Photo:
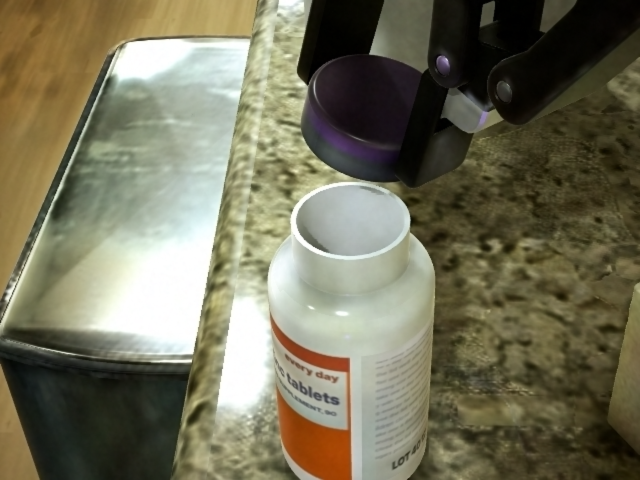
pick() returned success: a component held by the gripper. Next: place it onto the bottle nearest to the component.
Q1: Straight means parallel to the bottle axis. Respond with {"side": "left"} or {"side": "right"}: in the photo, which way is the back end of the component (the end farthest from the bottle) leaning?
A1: {"side": "right"}
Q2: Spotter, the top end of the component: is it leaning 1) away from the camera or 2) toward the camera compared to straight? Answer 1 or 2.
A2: 2
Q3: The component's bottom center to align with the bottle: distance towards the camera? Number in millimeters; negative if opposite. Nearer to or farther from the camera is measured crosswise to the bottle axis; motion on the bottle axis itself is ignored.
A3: 13.5
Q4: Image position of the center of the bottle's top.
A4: (350, 219)
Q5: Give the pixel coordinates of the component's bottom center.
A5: (369, 134)
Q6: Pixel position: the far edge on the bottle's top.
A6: (350, 181)
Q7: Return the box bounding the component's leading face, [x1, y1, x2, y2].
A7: [300, 89, 437, 183]
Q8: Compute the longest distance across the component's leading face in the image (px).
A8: 140
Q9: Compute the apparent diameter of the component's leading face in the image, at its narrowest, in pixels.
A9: 90
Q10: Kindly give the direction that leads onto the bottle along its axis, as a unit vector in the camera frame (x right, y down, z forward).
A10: [0.03, 0.75, 0.66]
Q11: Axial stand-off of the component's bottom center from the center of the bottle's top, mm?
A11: 19.7 mm
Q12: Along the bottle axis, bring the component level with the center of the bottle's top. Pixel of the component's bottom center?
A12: (369, 189)
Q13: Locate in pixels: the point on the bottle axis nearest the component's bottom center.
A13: (349, 163)
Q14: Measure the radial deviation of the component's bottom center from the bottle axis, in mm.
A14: 14.6
